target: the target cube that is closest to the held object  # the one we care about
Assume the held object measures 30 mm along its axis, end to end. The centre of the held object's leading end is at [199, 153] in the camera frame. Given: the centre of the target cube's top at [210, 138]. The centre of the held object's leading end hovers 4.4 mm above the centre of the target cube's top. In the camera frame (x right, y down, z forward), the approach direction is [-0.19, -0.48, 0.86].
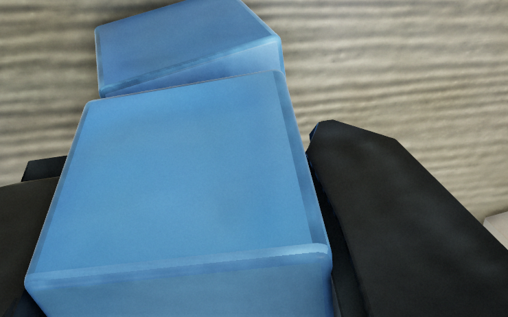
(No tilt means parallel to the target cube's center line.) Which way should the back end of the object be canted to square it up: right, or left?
It should be canted right.

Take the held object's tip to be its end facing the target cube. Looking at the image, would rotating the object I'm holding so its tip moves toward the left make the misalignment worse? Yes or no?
No

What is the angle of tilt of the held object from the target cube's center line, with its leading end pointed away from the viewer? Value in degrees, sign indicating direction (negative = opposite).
-2.6

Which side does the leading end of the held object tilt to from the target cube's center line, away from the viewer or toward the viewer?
toward

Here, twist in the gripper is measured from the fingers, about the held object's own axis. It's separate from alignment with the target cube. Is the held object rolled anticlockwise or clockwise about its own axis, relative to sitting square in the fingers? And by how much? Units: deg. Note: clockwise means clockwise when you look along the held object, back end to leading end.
0.1° clockwise

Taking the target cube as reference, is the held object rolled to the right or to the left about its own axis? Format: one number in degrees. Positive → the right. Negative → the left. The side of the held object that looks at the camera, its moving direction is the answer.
+0.1

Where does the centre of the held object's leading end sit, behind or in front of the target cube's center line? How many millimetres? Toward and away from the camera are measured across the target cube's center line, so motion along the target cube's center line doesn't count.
1 mm in front

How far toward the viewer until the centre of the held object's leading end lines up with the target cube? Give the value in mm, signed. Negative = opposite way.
-1
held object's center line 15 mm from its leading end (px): [199, 231]
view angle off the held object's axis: 43.5°
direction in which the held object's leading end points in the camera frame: [0.03, -0.59, 0.80]
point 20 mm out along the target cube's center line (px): [247, 222]
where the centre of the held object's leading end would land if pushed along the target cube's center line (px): [193, 138]
